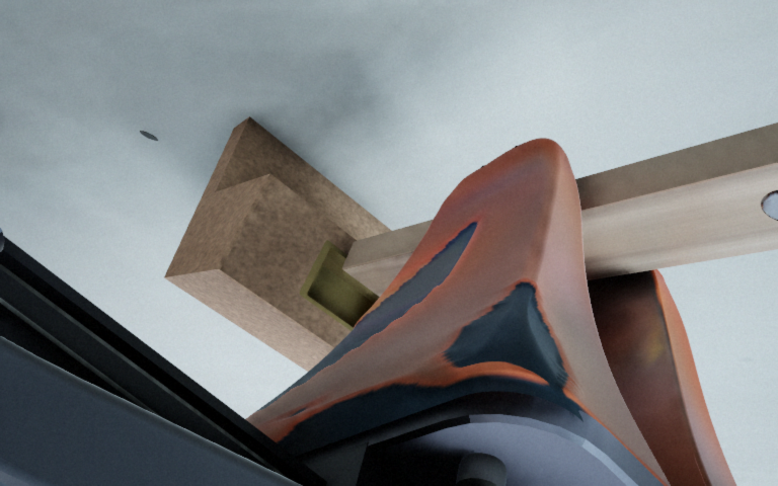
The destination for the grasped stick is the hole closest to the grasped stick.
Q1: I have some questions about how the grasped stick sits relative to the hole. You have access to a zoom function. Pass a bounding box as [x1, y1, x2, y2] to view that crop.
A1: [230, 150, 450, 370]
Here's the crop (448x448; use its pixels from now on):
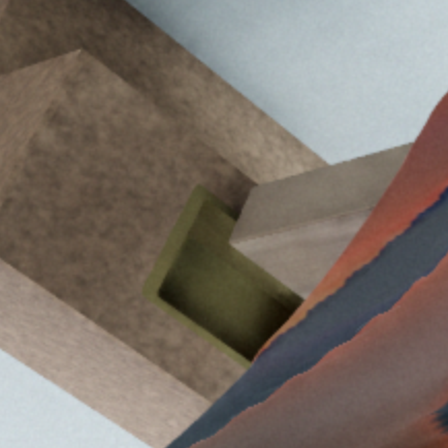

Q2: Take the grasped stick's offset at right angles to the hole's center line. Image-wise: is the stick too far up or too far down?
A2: Too far up

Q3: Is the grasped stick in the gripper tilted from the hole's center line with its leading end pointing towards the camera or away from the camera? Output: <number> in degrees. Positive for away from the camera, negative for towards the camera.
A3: -3

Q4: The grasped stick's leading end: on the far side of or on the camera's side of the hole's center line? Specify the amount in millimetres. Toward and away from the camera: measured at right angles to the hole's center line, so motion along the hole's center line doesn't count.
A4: Far side, 4 mm

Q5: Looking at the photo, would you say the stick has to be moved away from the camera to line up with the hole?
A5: No

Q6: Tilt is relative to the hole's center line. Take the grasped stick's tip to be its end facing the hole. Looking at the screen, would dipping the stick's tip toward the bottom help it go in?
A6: No

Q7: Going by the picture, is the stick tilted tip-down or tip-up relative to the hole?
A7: tip-down

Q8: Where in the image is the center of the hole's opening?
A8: [257, 302]

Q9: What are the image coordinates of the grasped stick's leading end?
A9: [298, 259]

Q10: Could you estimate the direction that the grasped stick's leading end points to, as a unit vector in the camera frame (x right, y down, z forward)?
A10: [-0.63, 0.17, 0.76]

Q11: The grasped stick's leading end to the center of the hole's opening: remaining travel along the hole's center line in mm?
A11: 2 mm

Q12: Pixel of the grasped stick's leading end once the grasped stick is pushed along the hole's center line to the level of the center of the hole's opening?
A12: [288, 260]
